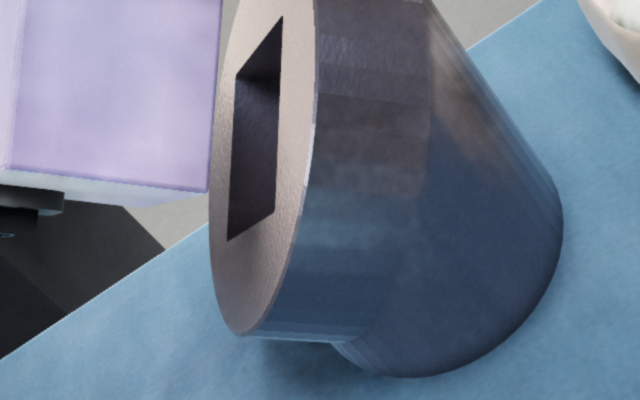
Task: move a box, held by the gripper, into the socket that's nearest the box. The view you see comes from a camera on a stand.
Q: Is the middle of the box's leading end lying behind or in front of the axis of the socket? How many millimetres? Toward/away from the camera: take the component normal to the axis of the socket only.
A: in front, 2.6 mm

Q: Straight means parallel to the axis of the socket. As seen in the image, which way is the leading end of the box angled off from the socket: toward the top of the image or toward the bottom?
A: bottom

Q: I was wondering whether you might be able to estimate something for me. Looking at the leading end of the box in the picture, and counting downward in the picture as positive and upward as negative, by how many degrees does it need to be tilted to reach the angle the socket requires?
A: -2°

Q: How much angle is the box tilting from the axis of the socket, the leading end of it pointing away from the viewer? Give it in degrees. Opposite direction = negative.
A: 9

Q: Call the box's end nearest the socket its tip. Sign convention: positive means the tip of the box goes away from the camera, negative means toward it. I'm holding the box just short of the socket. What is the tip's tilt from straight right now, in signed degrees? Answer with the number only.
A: 9

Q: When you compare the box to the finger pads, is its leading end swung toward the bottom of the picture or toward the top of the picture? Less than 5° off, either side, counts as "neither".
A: neither

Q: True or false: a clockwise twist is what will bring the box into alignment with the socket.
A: False

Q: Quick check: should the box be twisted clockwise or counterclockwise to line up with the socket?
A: counterclockwise

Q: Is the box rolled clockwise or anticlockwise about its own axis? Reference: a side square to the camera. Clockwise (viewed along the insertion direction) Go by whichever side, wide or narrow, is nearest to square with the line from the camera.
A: anticlockwise

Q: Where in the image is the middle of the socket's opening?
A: (253, 135)

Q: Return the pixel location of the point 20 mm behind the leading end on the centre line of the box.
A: (111, 97)

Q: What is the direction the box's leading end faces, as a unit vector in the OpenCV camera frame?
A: [0.88, 0.11, 0.46]

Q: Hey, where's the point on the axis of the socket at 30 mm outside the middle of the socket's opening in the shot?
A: (147, 122)

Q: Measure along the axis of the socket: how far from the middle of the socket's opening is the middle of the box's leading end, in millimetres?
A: 21.2 mm

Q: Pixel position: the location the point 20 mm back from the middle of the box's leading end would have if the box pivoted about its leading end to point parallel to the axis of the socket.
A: (108, 99)

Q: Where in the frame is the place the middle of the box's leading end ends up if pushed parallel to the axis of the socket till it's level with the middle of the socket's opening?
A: (257, 117)

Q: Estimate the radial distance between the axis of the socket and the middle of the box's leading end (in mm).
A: 5.6 mm
